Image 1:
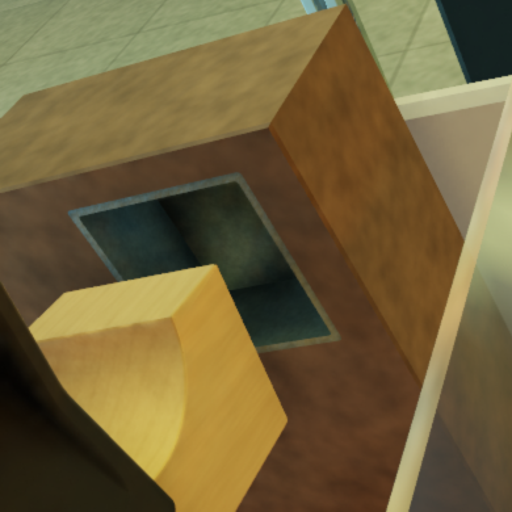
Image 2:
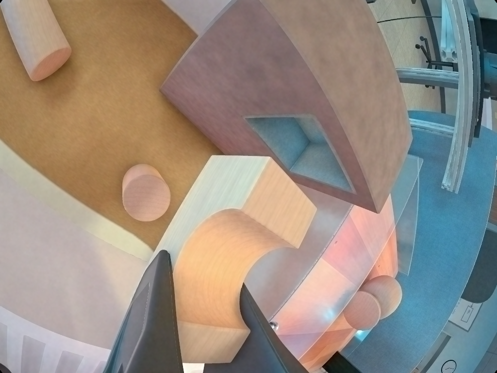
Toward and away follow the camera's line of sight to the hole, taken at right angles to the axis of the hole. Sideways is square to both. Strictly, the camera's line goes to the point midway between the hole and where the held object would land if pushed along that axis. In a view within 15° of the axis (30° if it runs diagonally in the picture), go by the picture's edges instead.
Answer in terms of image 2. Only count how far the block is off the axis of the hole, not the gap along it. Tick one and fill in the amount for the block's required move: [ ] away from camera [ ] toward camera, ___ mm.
Toward camera, 2.6 mm
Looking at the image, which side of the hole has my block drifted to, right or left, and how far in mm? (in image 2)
Left, 3.4 mm
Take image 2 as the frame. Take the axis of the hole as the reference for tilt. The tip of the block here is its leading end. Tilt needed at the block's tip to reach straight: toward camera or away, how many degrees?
Toward, 6°
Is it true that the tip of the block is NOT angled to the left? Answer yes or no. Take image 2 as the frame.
no
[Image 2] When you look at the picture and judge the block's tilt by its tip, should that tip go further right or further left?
The tip should go further right.
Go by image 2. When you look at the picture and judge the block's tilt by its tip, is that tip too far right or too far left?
The tip is too far left.
